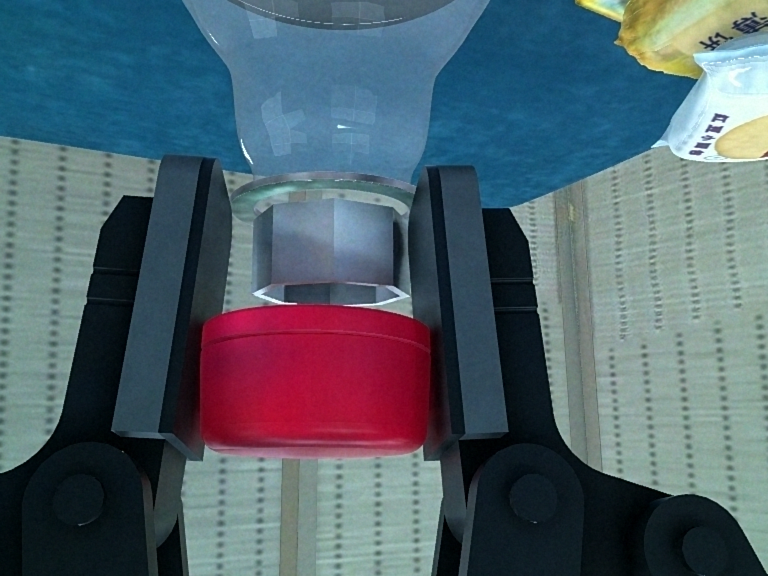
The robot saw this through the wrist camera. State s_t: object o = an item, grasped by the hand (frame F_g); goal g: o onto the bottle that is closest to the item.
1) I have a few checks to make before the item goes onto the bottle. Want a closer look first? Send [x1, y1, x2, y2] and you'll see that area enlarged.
[100, 170, 440, 510]
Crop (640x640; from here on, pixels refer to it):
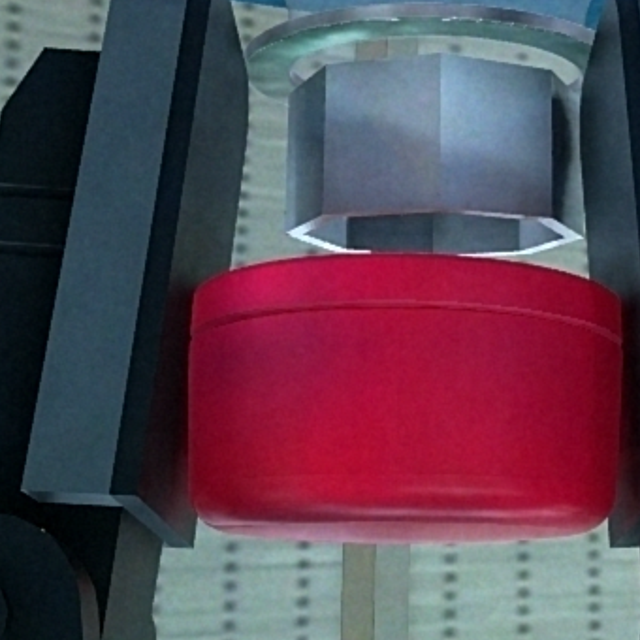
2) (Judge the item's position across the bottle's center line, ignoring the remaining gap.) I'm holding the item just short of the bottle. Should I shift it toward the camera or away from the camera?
I should shift it away from the camera.
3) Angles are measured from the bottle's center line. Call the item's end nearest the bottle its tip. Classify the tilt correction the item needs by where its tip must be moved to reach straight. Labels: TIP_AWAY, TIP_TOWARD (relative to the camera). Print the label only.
TIP_TOWARD
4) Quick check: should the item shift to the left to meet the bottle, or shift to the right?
It should shift to the right.
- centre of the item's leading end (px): (410, 305)
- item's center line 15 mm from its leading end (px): (404, 517)
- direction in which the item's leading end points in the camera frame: [0.00, -0.96, 0.28]
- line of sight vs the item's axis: 77°
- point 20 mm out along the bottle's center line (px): (433, 475)
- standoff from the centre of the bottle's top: 8 mm
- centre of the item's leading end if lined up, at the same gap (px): (435, 327)
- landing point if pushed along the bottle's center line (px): (412, 200)
